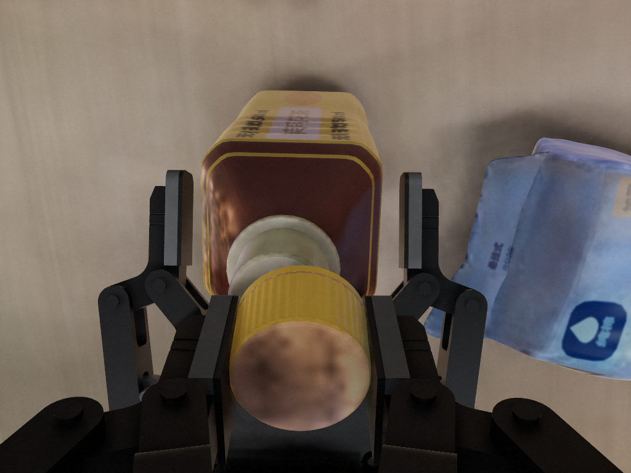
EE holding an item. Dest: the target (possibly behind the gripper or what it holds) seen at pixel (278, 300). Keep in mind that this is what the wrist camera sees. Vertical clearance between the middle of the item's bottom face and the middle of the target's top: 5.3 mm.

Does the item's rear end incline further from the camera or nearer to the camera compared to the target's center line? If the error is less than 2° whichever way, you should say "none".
Further
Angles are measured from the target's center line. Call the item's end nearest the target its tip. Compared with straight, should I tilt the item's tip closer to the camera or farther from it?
Farther from the camera.
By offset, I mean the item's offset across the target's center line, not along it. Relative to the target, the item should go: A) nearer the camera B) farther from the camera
A
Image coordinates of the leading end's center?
(301, 321)
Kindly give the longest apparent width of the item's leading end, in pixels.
130 px
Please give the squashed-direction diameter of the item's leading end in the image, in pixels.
107 px
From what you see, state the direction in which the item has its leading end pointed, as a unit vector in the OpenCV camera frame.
[0.00, -0.47, 0.88]
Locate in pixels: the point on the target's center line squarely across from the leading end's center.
(276, 309)
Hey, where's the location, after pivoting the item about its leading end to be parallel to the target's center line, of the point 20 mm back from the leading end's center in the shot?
(297, 359)
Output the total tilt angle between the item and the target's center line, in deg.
10°
